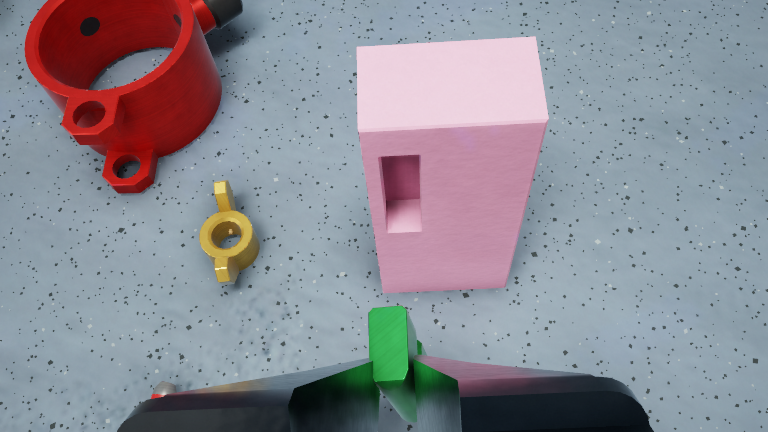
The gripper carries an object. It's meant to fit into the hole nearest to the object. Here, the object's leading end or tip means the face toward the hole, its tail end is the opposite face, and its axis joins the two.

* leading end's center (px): (401, 333)
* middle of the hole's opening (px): (402, 197)
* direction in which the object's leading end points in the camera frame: [-0.03, -0.89, 0.46]
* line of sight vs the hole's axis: 61°
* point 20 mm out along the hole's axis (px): (404, 256)
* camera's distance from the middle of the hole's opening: 22.3 cm
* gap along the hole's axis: 43.3 mm
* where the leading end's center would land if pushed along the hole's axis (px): (395, 199)
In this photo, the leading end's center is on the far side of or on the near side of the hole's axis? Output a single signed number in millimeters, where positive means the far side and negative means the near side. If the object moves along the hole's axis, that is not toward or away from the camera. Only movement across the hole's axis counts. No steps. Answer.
1.1
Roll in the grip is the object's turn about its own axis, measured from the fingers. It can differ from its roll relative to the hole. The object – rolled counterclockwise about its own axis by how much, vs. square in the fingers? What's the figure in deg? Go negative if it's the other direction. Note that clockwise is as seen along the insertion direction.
6
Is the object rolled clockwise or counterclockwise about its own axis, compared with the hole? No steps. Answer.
counterclockwise
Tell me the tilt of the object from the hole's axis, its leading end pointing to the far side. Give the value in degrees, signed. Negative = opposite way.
0
